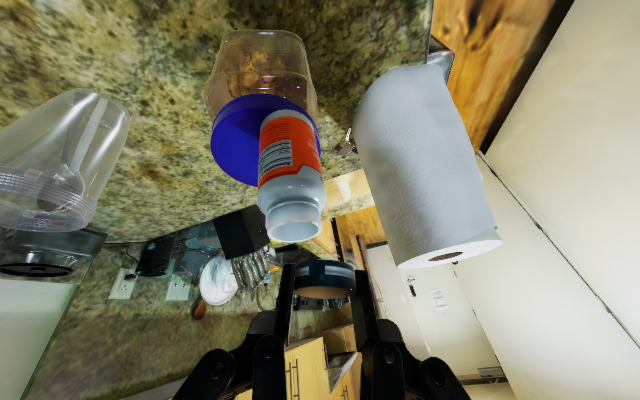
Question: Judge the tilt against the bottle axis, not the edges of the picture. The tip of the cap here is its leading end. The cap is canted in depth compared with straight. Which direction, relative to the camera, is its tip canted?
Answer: Away from the camera
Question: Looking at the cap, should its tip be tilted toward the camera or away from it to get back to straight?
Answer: toward
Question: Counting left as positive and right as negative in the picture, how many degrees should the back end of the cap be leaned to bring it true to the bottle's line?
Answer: -10°
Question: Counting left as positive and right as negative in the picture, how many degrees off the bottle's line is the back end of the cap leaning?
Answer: 10°
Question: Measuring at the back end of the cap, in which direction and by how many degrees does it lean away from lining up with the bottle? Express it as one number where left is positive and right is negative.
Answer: +10°
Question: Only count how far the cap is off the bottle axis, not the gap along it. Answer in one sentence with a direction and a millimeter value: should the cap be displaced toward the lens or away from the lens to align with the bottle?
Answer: It should be displaced 9.2 mm toward the lens.
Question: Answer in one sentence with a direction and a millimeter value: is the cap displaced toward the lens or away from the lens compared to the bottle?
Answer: It is displaced 9.2 mm away from the lens.
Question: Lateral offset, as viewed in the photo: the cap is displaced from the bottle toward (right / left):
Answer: Right
